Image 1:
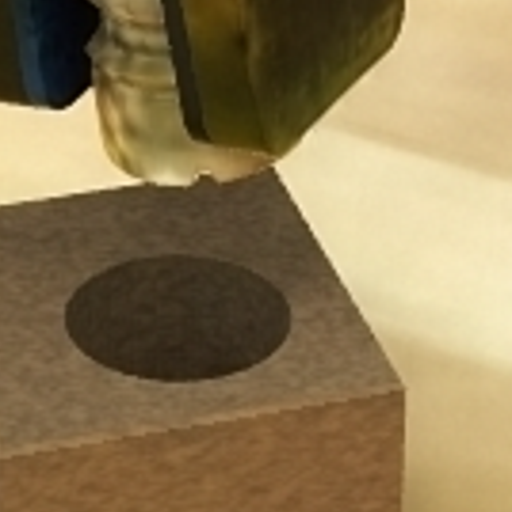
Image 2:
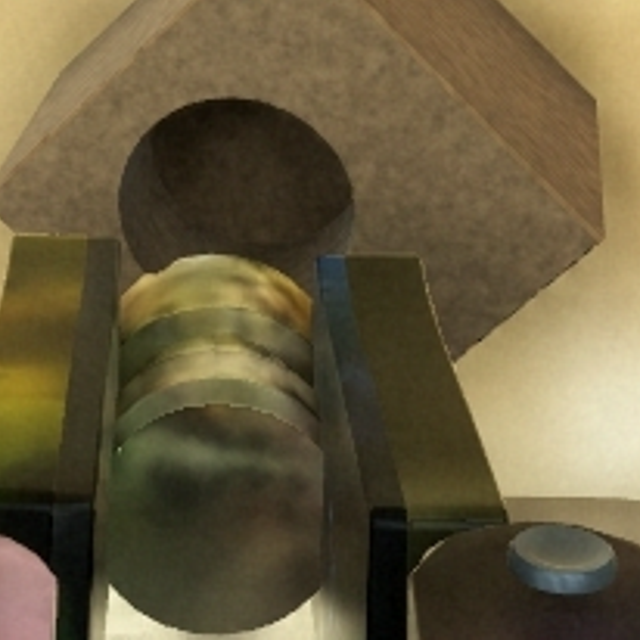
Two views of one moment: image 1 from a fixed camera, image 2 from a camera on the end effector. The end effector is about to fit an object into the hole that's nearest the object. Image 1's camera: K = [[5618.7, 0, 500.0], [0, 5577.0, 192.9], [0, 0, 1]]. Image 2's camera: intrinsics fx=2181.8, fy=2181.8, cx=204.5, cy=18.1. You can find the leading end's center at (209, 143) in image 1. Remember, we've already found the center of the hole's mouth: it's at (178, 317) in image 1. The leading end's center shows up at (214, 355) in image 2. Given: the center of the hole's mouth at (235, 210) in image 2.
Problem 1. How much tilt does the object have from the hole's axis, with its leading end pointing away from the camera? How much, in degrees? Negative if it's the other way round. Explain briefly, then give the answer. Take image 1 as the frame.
Leading end at (209, 143)
10 mm back along its center line: (189, 26)
If it were straight, that would be at (211, 28)
The difference has a component of 3.4 px away from the camera
At about 7.07 px/mm, that's 3.4 / 7.07 = 0.5 mm
Its back end leans asin(0.5 / 10) = 3° that way, so its leading end points toward the camera
Final answer: -3
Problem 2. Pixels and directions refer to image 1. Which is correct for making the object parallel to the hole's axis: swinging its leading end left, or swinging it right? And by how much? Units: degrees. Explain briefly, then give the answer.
Leading end at (209, 143)
10 mm back along its center line: (189, 26)
If it were straight, that would be at (211, 28)
The difference has a component of 21.6 px left
At about 13.8 px/mm, that's 21.6 / 13.8 = 1.6 mm
Its back end leans asin(1.6 / 10) = 9° that way, so its leading end points right
Final answer: Left, 9°
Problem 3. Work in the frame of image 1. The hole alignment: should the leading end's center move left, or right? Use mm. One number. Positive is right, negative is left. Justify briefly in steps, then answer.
Leading end at (209, 143), hole at (178, 317)
Gap along the axis ≈ 12.4 mm
Pushed straight in, it lands at (207, 283)
Its miss has a component of 29.3 px right
Scale that way ≈ 13.48 px/mm
Offset = 29.3 / 13.48 = 2.2 mm
Final answer: -2.2
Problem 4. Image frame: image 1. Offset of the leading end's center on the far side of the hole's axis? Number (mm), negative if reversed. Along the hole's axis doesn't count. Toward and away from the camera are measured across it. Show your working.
Image 1: leading end at (209, 143), hole at (178, 317)
Image 2: leading end at (214, 355), hole at (235, 210)
Let g be the gap along the axis, d the offset away from image 1's camera, and s the offset to the right in image 1
s ≈ 2.2 mm
In image 1 it looks 12.9 mm out along the axis: 0.83 g + 0.56 d = 12.9
In image 2 it looks 1.7 mm across the axis (right is positive): 0.71 d - 0.7 s = 1.7
Solving: g = 12.5 mm, d = 4.6 mm
Final answer: 4.6
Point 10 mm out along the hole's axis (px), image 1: (179, 204)
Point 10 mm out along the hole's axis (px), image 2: (215, 269)
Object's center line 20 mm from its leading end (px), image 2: (220, 506)
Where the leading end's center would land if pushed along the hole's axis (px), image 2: (239, 276)
